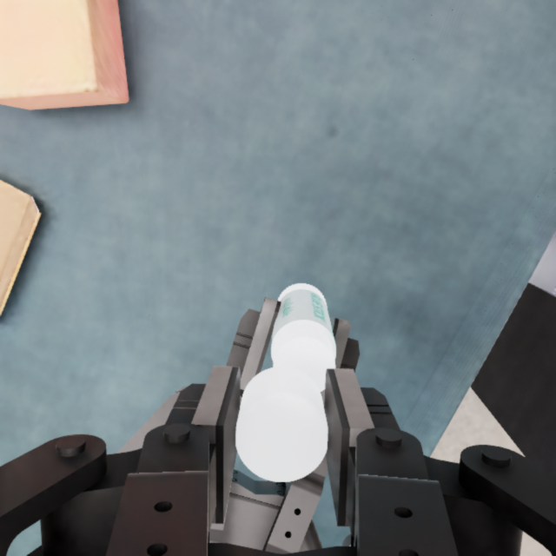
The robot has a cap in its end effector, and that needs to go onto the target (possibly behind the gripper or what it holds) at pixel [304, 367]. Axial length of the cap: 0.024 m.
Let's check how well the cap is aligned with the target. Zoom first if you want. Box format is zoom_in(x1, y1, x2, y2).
zoom_in(160, 280, 360, 480)
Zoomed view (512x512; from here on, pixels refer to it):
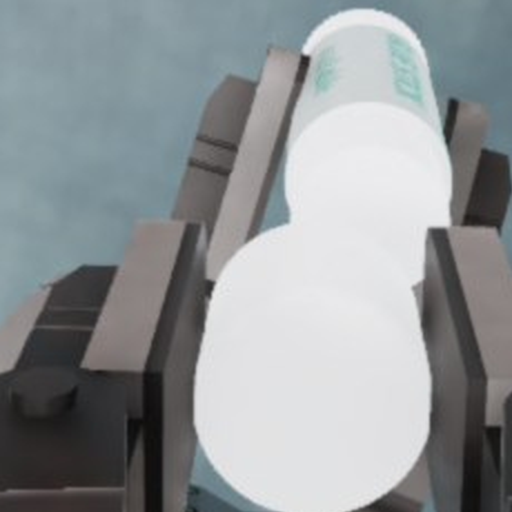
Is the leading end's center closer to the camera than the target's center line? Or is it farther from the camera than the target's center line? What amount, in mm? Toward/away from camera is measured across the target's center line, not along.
farther, 4 mm
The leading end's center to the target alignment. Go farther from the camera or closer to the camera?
closer
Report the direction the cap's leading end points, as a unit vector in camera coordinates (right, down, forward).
[0.01, -0.13, 0.99]
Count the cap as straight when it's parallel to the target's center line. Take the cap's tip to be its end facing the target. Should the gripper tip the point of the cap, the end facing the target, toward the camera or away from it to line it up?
Toward the camera
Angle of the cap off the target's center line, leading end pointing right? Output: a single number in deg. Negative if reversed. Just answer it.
-1
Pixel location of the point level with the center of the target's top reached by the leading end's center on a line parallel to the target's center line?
(316, 250)
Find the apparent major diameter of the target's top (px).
160 px
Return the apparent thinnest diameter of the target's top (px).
150 px
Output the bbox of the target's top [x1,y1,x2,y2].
[289, 147, 450, 298]
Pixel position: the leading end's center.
(313, 322)
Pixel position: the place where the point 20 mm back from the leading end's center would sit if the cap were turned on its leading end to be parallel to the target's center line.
(309, 403)
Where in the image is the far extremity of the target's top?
(369, 299)
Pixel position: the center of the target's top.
(370, 223)
